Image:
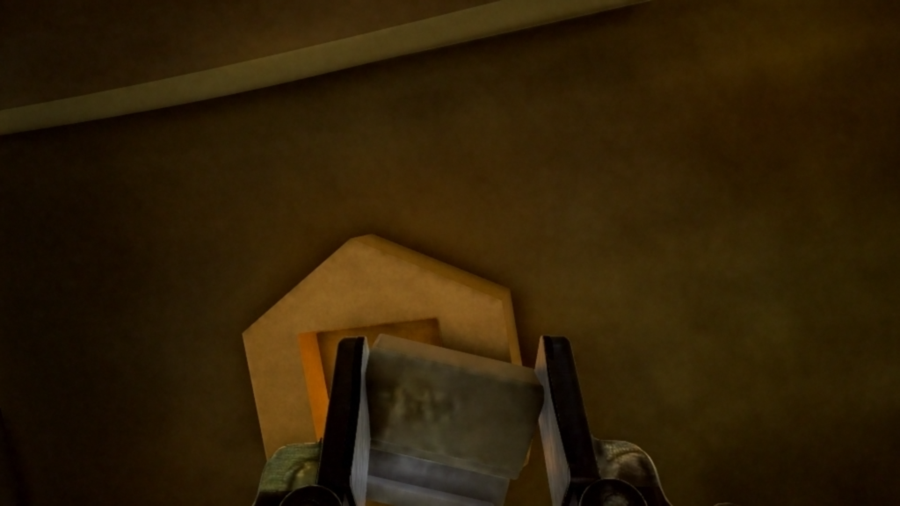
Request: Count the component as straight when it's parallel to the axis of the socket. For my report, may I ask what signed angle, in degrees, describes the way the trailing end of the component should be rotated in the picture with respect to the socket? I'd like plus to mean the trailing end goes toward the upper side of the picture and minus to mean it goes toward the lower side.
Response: -2.2°

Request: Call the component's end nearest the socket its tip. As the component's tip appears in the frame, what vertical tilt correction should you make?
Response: Tip tilted up

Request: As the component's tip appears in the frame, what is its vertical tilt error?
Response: Tip tilted down

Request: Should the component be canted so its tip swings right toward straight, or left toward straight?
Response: Right

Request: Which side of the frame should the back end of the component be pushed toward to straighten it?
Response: Left

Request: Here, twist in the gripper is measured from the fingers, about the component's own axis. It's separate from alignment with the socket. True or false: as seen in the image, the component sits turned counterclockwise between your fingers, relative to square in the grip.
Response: False

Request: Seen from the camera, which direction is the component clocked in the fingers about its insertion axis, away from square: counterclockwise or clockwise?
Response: clockwise

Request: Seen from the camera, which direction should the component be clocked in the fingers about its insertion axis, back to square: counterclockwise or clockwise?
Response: counterclockwise

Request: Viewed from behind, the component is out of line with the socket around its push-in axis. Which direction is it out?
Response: Clockwise

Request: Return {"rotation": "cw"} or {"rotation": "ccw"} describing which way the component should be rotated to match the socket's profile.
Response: {"rotation": "ccw"}

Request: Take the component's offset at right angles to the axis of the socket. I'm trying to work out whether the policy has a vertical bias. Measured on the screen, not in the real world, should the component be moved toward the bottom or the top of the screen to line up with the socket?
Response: Top

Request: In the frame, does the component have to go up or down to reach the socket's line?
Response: It has to go up in the frame.

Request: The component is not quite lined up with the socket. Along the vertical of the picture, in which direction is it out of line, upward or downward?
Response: Downward

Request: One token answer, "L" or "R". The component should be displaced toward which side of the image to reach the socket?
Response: L
